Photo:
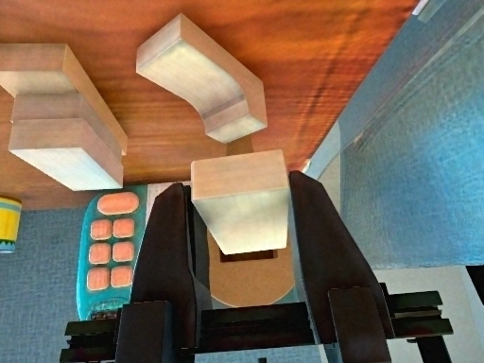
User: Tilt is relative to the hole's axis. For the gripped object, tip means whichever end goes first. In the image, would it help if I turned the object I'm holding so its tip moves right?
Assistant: No
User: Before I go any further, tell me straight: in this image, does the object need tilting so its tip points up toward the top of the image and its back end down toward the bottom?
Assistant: Yes
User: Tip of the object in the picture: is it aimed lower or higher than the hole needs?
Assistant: lower
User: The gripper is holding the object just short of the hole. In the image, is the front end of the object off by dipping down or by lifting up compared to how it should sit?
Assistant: down
